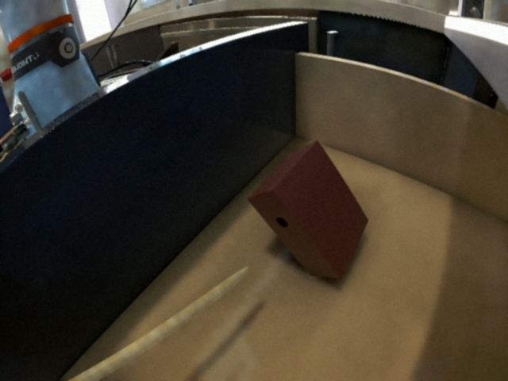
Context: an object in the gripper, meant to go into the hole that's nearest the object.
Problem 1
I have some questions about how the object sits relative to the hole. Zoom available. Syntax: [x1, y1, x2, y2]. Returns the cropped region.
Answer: [180, 180, 320, 320]
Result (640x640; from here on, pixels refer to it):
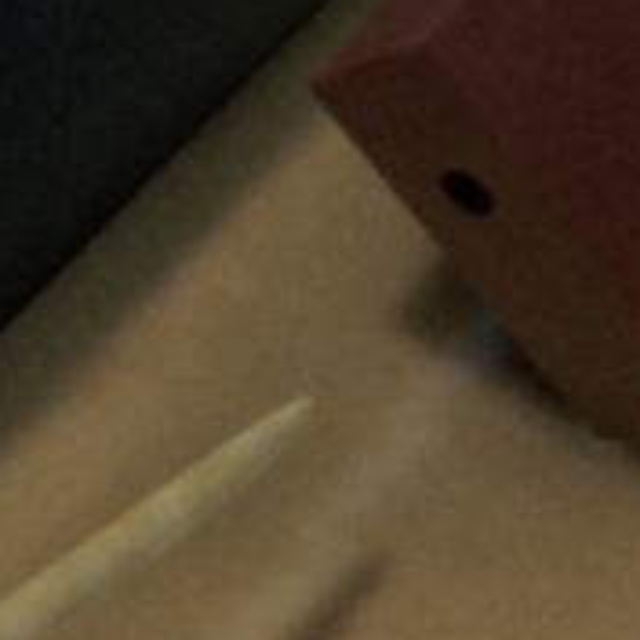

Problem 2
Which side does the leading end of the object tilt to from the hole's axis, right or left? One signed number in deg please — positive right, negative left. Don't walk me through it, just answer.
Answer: 11

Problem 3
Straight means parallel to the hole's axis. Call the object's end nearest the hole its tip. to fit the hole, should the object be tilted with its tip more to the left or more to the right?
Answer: left

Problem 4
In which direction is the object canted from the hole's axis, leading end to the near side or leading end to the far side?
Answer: far side

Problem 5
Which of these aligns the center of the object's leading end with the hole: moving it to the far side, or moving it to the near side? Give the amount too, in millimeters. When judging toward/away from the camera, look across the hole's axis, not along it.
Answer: 4.0 mm to the near side

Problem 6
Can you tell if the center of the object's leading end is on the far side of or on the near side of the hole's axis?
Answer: far side
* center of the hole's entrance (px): [466, 193]
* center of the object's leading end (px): [313, 403]
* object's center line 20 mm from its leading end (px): [184, 502]
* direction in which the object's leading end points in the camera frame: [0.67, -0.37, 0.64]
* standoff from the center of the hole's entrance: 32.4 mm
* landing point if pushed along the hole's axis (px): [465, 212]
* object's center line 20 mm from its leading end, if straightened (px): [203, 534]
